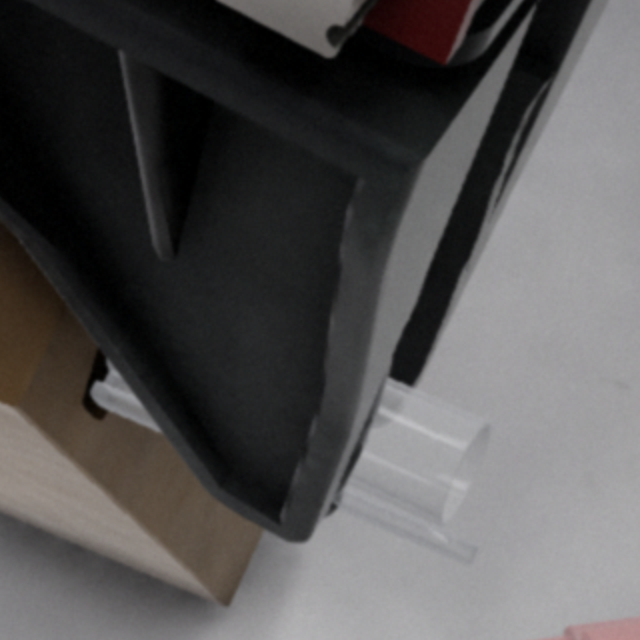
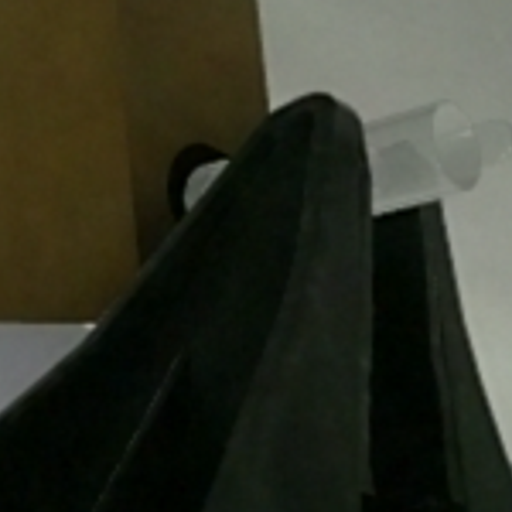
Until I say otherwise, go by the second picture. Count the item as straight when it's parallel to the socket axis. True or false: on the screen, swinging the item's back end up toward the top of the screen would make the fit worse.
True
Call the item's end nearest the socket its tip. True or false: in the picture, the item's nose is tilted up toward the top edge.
False
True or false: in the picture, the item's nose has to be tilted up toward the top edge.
True
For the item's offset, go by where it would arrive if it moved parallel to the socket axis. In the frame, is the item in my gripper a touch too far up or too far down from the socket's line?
down
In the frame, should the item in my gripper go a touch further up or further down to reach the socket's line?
up
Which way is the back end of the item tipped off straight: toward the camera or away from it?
The back end is tipped away from the camera.
